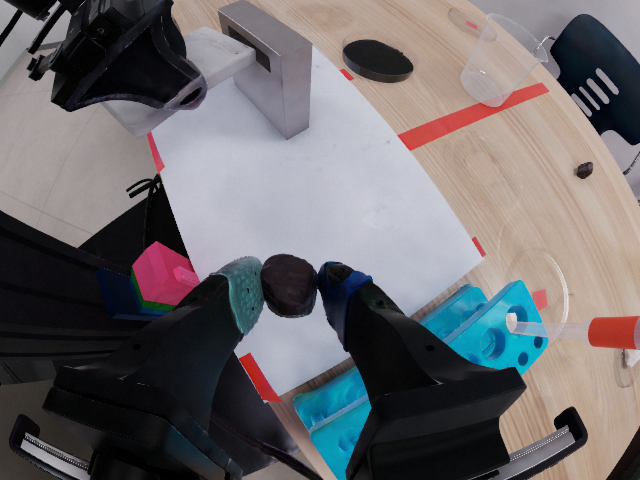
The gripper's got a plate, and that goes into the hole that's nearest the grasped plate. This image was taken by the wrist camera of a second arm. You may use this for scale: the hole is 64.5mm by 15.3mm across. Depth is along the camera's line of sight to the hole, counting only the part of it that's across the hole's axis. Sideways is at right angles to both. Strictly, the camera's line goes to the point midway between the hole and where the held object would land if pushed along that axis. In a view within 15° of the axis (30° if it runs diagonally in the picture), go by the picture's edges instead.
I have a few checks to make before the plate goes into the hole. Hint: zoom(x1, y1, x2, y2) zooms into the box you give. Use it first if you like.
zoom(80, 0, 320, 240)
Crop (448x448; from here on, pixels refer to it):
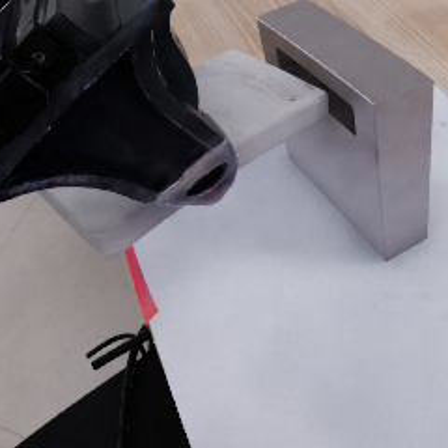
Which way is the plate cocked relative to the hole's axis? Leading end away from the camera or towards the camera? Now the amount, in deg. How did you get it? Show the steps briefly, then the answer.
If it were straight, the plate would be seen about 73° from end-on
It's seen about 56° from end-on
Its rear end leans 73 - 56 = 17° towards the camera, so its leading end points away from the camera
Answer: away, 17°
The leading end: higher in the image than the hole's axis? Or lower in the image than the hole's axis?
higher
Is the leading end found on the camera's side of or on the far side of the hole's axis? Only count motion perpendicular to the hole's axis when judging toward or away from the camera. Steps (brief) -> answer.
Leading end at x=279, y=79, hole at x=312, y=87
Gap along the axis ≈ 7.9 mm
Pushed straight in, it lands at x=296, y=71
Its miss has a component of 8.4 px away from the camera
Scale that way ≈ 0.81 px/mm
Offset = 8.4 / 0.81 = 10.4 mm
Answer: far side
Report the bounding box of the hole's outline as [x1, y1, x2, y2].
[275, 45, 356, 137]
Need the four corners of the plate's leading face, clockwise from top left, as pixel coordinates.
x=235, y=47, x=331, y=91, x=330, y=117, x=236, y=70
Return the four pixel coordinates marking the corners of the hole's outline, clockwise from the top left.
x=275, y=45, x=353, y=107, x=356, y=137, x=280, y=72
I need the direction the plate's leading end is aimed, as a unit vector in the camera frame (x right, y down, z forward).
[0.60, -0.70, 0.39]
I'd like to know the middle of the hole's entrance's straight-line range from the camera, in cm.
23.4 cm
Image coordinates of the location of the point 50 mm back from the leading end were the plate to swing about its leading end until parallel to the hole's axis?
x=171, y=135
